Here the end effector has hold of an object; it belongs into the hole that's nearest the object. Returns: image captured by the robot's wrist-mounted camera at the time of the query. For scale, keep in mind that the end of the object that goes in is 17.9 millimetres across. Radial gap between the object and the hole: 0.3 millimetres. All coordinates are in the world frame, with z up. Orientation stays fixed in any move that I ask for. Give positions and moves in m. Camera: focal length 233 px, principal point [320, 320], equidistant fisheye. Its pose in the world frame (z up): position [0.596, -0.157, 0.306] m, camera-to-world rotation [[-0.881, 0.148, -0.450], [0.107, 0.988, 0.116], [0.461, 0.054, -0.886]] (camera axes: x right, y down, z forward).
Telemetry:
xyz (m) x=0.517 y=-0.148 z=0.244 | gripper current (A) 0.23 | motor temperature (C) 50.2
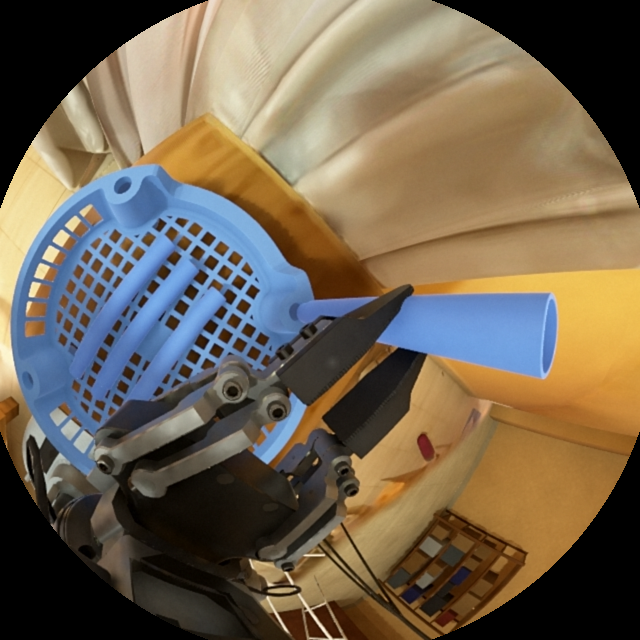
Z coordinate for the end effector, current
0.244 m

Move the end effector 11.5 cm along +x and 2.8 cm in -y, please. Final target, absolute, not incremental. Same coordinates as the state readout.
x=0.632 y=-0.176 z=0.244
